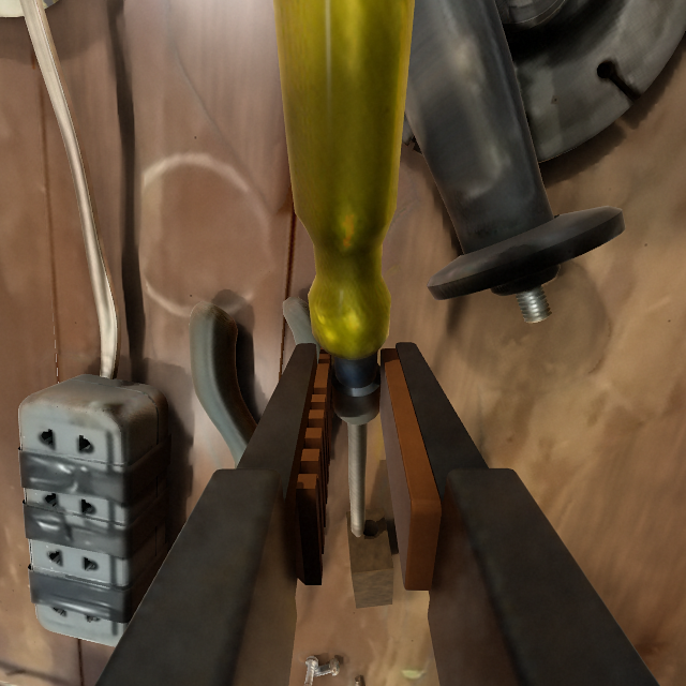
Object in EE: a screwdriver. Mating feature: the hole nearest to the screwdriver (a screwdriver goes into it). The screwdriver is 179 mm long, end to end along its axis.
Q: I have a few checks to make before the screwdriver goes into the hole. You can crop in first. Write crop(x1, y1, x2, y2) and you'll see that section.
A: crop(290, 490, 400, 600)
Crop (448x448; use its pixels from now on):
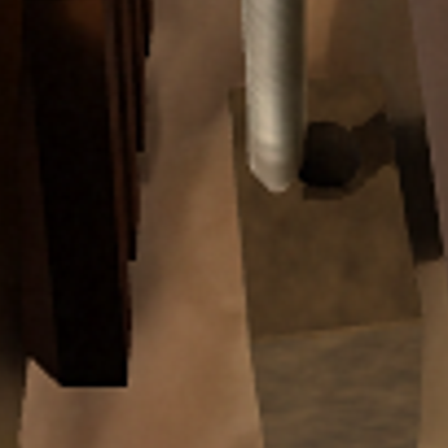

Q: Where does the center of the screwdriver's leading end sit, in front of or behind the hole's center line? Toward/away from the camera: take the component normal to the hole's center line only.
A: In front

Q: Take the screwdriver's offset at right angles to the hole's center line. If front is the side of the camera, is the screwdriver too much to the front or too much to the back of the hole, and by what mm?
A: Too much to the front, 5.2 mm.

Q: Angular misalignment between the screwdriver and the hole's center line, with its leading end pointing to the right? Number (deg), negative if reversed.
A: -2.8

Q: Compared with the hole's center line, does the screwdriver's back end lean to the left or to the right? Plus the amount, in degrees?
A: Right, 2.8°

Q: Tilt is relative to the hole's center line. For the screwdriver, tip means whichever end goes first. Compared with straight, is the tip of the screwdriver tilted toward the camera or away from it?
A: The tip is tilted 2.8° away from the camera.

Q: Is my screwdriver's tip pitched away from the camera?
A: Yes.
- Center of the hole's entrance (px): [322, 155]
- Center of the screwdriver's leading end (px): [276, 182]
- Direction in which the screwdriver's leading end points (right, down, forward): [0.02, 0.76, 0.65]
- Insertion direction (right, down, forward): [0.07, 0.79, 0.61]

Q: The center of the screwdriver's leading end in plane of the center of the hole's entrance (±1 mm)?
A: No
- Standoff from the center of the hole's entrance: 7.0 mm
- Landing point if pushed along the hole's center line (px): [280, 216]
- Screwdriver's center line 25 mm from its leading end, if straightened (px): [262, 38]
